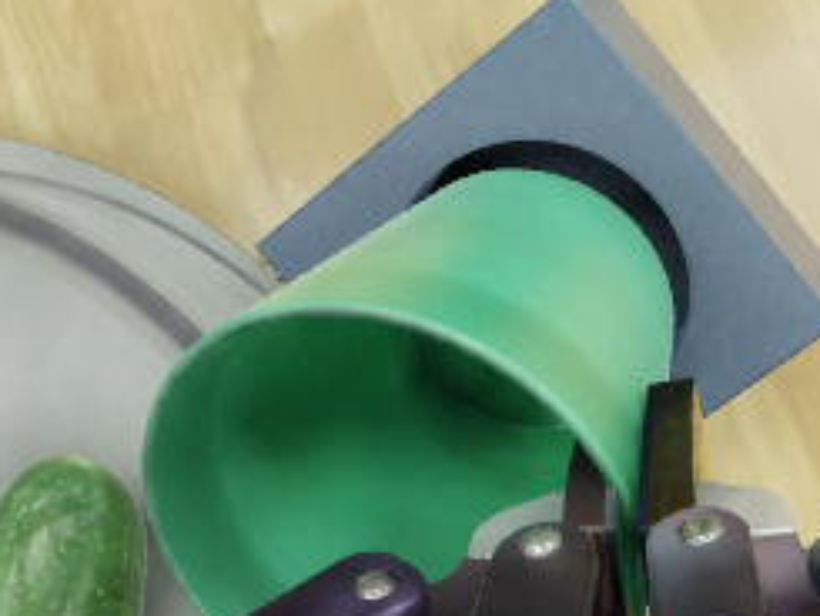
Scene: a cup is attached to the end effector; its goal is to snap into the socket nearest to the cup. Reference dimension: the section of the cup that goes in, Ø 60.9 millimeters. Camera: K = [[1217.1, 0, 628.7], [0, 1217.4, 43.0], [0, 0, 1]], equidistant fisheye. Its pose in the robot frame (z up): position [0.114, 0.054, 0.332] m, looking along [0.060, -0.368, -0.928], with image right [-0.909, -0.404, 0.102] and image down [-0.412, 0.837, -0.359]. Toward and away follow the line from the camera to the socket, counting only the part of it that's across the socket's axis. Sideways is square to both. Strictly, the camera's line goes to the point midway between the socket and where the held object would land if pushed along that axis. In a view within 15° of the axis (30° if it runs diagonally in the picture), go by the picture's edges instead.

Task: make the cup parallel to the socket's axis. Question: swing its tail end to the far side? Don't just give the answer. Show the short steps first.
If it were straight, the cup would be seen about 23° from end-on
It's seen about 28° from end-on
Its tail end leans 28 - 23 = 5° to the far side, so its leading end points to the near side
Answer: No

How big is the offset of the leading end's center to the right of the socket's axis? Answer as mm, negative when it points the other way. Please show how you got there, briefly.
Leading end at (529, 305), socket at (536, 289)
Gap along the axis ≈ 7.8 mm
Pushed straight in, it lands at (537, 292)
Its miss has a component of 2.1 px right
Scale that way ≈ 4.97 px/mm
Offset = 2.1 / 4.97 = 0.4 mm
Answer: 0.4

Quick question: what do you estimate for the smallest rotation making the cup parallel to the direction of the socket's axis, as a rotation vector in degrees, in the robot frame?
[5, -1, 0]

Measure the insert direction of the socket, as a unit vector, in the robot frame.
[0.00, -0.52, -0.85]

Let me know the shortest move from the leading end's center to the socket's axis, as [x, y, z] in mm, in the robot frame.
[0.4, -0.4, 0.2]

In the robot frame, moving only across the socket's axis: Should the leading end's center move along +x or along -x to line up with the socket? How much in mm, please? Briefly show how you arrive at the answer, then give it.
Move right ≈ -0.4 mm, along [-0.99, 0.10, -0.06]
Move to the far side ≈ -0.4 mm, along [0.11, 0.85, -0.52]
x: -0.4 × -0.99 + -0.4 × 0.11 = 0.4 mm
Answer: 0.4 mm +x

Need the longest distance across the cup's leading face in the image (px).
290

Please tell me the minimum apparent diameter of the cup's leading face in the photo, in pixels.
253

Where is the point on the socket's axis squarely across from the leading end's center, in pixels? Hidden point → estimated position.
(528, 302)

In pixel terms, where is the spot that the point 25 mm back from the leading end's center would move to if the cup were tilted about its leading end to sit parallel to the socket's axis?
(501, 352)
